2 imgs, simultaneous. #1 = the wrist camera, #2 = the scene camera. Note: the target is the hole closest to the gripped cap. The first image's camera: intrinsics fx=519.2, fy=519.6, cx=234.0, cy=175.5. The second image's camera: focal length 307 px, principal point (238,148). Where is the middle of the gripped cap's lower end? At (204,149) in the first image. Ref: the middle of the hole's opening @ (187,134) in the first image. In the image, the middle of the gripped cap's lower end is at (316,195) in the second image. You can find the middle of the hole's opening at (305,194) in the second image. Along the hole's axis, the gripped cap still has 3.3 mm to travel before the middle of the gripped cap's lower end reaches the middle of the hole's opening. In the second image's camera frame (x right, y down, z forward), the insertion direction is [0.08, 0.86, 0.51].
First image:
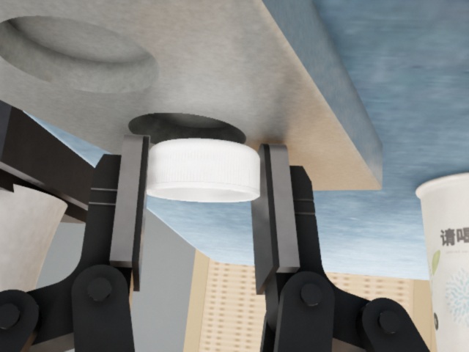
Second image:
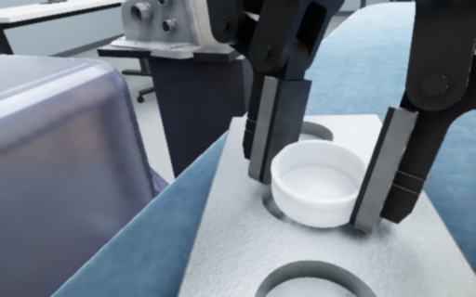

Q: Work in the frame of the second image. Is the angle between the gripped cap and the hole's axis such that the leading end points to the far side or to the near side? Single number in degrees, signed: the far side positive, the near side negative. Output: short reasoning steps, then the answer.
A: Leading end at (316,195)
10 mm back along its center line: (319,174)
If it were straight, that would be at (318,172)
The difference has a component of 1.5 px to the near side
At about 1.72 px/mm, that's 1.5 / 1.72 = 0.9 mm
Its tail end leans asin(0.9 / 10) = 5° that way, so its leading end points to the far side
Answer: 5

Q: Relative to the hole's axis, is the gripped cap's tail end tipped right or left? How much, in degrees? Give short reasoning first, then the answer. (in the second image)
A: Leading end at (316,195)
10 mm back along its center line: (319,174)
If it were straight, that would be at (318,172)
The difference has a component of 0.9 px right
At about 3.06 px/mm, that's 0.9 / 3.06 = 0.3 mm
Its tail end leans asin(0.3 / 10) = 2° that way, so its leading end points left
Answer: 2° right

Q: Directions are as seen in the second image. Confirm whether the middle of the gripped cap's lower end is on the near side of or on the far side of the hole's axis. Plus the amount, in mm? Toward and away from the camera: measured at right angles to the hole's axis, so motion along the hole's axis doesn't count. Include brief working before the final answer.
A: The second image: leading end at (316,195), hole at (305,194)
The first image: leading end at (204,149), hole at (187,134)
Let g be the gap along the axis, d the offset away from the second image's camera, and s the offset to the right in the second image
s ≈ 4.1 mm
In the second image it looks 0.0 mm out along the axis: 0.77 g + 0.64 d - 0.01 s = 0.0
In the first image it looks 3.7 mm out along the axis: 0.95 g - 0.28 d - 0.12 s = 3.7
Solving: g = 3.3 mm, d = -3.9 mm
Answer: 3.9 mm to the near side
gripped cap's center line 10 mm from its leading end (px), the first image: (203,184)
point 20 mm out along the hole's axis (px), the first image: (179,203)
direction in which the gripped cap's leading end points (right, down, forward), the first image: [0.03, -0.99, 0.17]
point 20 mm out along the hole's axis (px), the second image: (307,149)
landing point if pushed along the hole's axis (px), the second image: (316,202)
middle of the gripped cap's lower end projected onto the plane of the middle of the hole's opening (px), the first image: (205,138)
